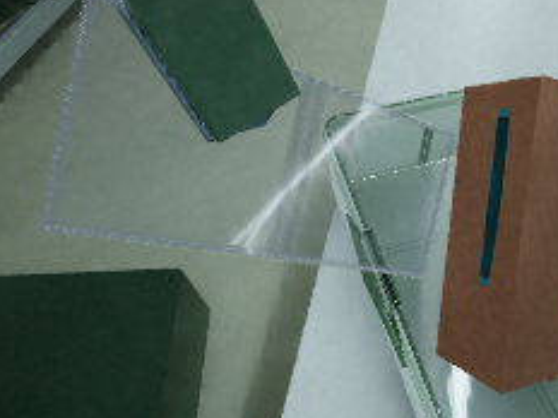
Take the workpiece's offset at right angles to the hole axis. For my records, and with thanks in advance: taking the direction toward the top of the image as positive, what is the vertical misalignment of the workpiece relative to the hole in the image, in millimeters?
-2.7 mm

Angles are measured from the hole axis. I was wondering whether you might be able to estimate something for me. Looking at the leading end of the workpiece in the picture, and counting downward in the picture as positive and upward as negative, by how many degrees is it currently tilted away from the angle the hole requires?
+10.1°

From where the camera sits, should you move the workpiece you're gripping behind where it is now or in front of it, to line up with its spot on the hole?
In front

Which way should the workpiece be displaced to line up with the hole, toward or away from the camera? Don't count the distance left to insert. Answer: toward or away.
toward
